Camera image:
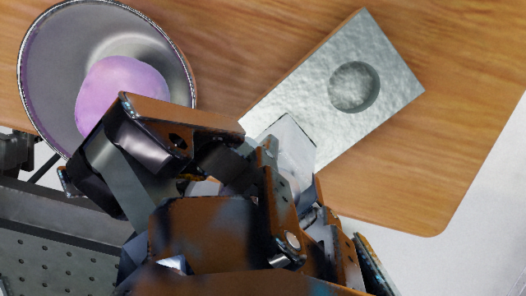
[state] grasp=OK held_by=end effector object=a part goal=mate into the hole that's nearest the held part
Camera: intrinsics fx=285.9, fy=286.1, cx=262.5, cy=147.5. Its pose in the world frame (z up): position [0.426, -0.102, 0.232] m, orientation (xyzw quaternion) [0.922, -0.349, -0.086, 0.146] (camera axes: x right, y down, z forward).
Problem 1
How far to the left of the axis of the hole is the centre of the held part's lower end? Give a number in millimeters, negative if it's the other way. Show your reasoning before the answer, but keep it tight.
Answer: Leading end at x=283, y=145, hole at x=283, y=144
Gap along the axis ≈ 3.5 mm
Pushed straight in, it lands at x=283, y=143
Its miss has a component of 0.0 px left
Scale that way ≈ 1.34 px/mm
Offset = 0.0 / 1.34 = 0.0 mm
Answer: 0.0
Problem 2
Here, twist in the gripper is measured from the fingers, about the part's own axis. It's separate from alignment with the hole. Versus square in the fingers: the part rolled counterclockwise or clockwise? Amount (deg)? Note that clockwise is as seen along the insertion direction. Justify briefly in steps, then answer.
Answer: Across its leading end, its midline runs from x=268, y=127 to x=298, y=162
Square in the fingers, that would run from x=266, y=129 to x=300, y=161
So it's rolled about 7° clockwise
Answer: clockwise, 7 deg
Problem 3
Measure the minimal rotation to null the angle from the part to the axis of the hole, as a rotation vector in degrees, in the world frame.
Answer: [1, 5, 0]
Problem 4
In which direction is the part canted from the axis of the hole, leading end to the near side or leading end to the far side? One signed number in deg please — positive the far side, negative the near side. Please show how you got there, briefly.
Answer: If it were straight, the part would be seen about 19° from end-on
It's seen about 22° from end-on
Its tail end leans 22 - 19 = 3° to the far side, so its leading end points to the near side
Answer: -3
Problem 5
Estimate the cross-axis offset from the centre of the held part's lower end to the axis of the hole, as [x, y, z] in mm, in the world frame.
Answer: [-0.5, -0.6, 0.0]
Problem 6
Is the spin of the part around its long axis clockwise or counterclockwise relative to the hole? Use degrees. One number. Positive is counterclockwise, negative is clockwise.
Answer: -2
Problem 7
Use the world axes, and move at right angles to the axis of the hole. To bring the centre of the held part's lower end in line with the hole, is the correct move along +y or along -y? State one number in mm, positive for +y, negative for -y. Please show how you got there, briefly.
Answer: Move right ≈ 0.0 mm, along [0.78, -0.62, 0.00]
Move to the far side ≈ 0.8 mm, along [-0.62, -0.78, 0.00]
y: 0.0 × -0.62 + 0.8 × -0.78 = -0.6 mm
Answer: -0.6
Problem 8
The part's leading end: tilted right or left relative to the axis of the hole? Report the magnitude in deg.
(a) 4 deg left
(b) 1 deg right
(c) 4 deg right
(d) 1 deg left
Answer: c
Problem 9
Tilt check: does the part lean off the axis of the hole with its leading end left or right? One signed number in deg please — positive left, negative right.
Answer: -4
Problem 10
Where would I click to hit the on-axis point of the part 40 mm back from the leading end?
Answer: x=279, y=169
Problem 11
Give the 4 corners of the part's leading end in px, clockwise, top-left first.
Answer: x=250, y=141, x=287, y=112, x=317, y=149, x=280, y=175
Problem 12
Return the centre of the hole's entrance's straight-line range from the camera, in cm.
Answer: 21.5 cm
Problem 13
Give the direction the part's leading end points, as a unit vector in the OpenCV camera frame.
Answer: [0.13, -0.37, 0.92]
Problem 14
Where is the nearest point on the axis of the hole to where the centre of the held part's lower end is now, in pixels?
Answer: x=283, y=146
